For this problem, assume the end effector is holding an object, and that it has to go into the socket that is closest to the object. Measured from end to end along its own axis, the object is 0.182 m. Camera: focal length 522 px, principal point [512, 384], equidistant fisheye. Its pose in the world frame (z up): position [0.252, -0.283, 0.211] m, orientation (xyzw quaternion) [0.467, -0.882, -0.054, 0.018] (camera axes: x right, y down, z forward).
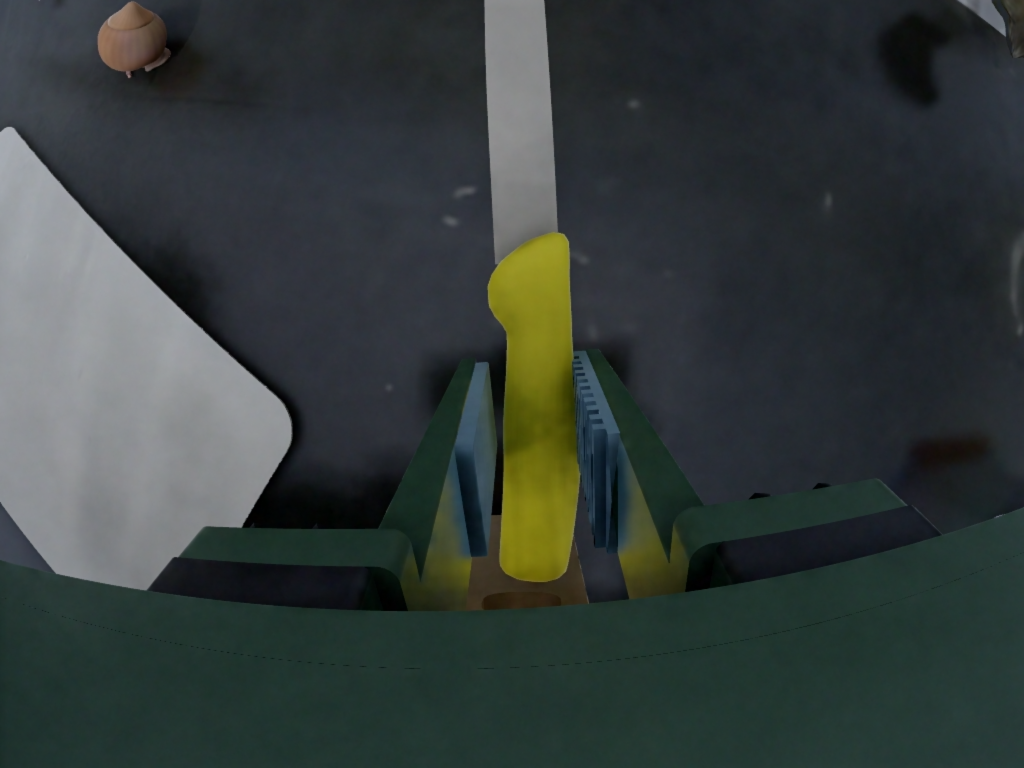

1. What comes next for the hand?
Swing the object's rear end 14 degrees to the far side, pivoting on its leading end. Shift the object 4.3 mm left. Then guide it straight in.

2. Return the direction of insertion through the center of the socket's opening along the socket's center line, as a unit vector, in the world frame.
[-0.84, 0.54, 0.00]

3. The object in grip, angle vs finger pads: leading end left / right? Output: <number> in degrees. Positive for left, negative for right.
4
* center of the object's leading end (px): [536, 577]
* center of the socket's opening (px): [521, 603]
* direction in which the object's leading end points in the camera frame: [0.01, 0.94, 0.34]
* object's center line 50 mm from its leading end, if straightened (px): [533, 405]
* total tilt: 14 degrees
